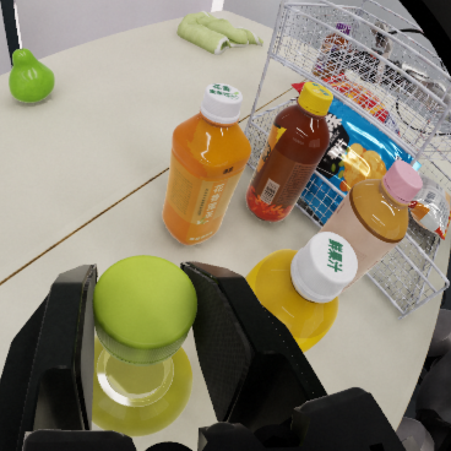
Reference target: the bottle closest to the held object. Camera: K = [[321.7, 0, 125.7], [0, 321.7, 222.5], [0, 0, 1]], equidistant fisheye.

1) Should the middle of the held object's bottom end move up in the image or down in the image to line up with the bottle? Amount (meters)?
Down, 0.0092 m
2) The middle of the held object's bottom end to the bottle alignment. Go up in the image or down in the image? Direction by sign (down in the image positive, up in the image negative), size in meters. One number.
0.0092
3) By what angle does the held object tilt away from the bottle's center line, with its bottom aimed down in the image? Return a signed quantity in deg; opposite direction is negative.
4
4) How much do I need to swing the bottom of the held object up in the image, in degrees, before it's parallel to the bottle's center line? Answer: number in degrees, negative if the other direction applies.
4
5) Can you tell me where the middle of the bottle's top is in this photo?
[137, 361]
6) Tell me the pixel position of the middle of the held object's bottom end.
[141, 322]
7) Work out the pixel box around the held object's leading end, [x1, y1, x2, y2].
[95, 282, 187, 366]
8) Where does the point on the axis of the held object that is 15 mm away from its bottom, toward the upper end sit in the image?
[145, 302]
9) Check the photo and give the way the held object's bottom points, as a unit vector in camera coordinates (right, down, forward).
[-0.02, 0.64, 0.77]
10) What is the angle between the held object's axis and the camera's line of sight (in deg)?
22 degrees
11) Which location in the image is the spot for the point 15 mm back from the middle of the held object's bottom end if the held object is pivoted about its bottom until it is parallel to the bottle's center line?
[144, 305]
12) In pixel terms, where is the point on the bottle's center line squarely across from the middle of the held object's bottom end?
[140, 350]
